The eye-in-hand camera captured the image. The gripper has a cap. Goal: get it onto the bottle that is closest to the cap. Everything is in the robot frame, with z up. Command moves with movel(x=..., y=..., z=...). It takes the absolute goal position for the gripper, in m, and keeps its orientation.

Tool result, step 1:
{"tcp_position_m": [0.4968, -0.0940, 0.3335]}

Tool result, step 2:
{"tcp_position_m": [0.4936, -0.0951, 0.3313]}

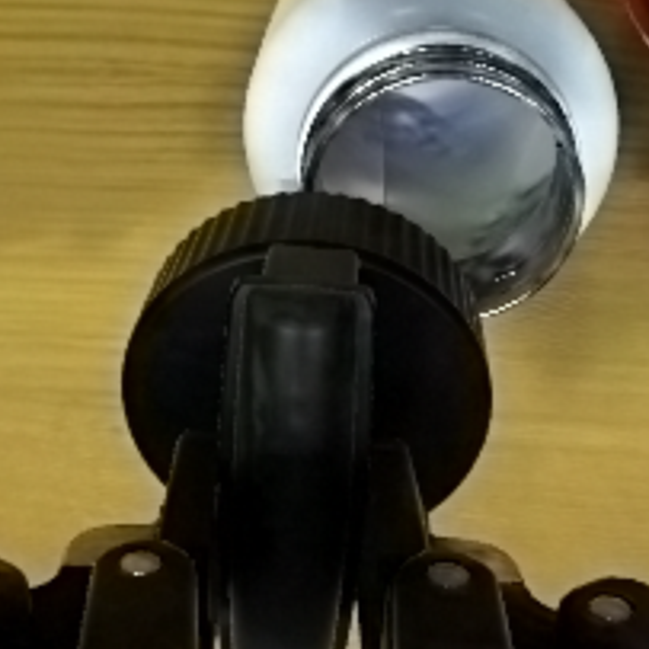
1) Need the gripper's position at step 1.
[0.4968, -0.0940, 0.3335]
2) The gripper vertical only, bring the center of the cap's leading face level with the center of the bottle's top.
movel(x=0.4936, y=-0.0951, z=0.3112)
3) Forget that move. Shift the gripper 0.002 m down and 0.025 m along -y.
movel(x=0.4936, y=-0.1201, z=0.3293)
